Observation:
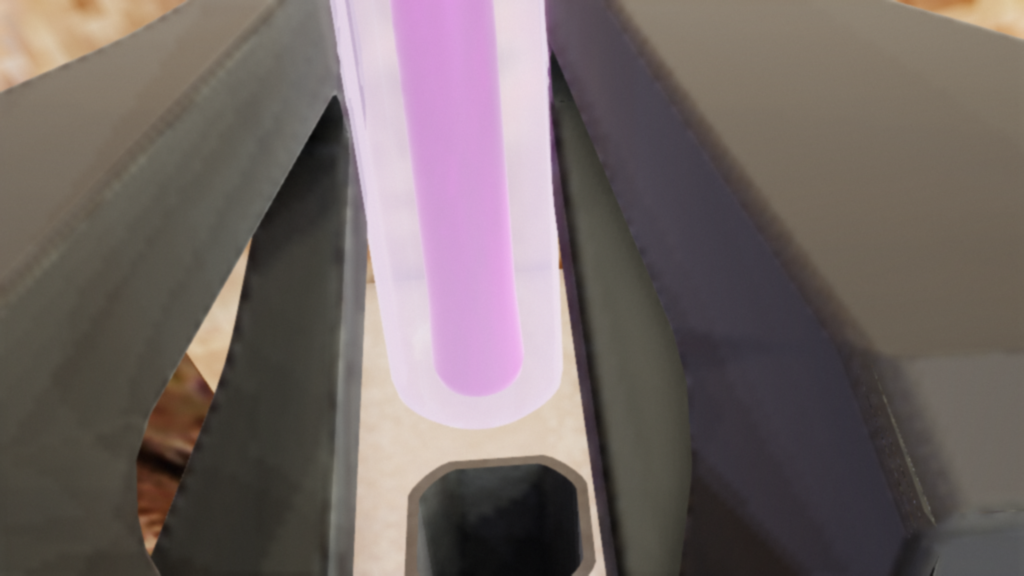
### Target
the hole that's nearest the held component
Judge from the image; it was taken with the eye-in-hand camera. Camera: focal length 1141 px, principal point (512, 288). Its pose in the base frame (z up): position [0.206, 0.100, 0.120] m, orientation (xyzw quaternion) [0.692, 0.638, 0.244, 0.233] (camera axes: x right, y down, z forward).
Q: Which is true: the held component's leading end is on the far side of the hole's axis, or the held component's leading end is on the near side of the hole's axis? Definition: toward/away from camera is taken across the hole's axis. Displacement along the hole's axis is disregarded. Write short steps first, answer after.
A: Leading end at (481, 384), hole at (498, 527)
Gap along the axis ≈ 16.3 mm
Pushed straight in, it lands at (493, 492)
Its miss has a component of 35.8 px to the far side
Scale that way ≈ 7.34 px/mm
Offset = 35.8 / 7.34 = 4.9 mm
Final answer: far side

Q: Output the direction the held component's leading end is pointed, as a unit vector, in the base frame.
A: [1.00, -0.01, 0.01]

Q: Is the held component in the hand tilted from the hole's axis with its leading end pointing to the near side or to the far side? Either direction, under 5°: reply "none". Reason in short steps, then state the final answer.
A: Leading end at (481, 384)
30 mm back along its center line: (453, 122)
If it were straight, that would be at (450, 124)
The difference has a component of 2.1 px to the far side
At about 6.29 px/mm, that's 2.1 / 6.29 = 0.3 mm
Its rear end leans asin(0.3 / 30) = 1° that way, so its leading end points to the near side
Final answer: none

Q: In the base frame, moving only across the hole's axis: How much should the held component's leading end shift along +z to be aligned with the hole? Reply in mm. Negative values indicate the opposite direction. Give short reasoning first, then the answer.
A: Move right ≈ 0.1 mm, along [0.00, 1.00, -0.06]
Move to the far side ≈ -4.9 mm, along [0.00, -0.06, -1.00]
z: 0.1 × -0.06 + -4.9 × -1.0 = 4.9 mm
Final answer: 4.9

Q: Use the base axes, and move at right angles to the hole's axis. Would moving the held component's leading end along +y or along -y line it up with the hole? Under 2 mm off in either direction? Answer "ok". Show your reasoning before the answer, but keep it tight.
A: Move right ≈ 0.1 mm, along [0.00, 1.00, -0.06]
Move to the far side ≈ -4.9 mm, along [0.00, -0.06, -1.00]
y: 0.1 × 1.0 + -4.9 × -0.06 = 0.4 mm
Final answer: ok

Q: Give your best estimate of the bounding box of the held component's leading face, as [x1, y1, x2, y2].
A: [407, 335, 554, 438]

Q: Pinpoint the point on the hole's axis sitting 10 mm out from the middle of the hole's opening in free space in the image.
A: (491, 463)

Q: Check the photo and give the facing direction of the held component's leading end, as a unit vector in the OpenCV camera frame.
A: [0.06, 0.78, 0.63]

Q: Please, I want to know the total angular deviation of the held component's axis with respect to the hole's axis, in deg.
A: 1°
